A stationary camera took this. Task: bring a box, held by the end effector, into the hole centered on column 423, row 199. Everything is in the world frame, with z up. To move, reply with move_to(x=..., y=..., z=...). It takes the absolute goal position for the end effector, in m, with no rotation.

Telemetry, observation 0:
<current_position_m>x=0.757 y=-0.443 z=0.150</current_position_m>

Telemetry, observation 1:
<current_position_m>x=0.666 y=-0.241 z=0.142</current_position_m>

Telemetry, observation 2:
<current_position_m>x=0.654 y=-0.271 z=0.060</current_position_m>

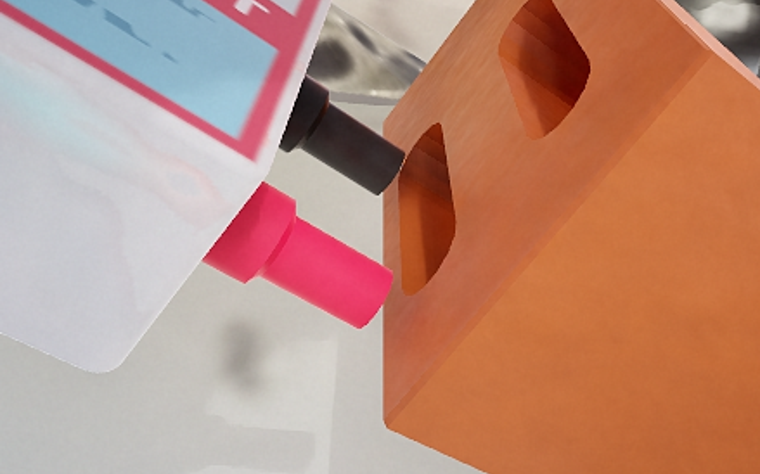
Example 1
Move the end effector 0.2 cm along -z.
move_to(x=0.654, y=-0.271, z=0.058)
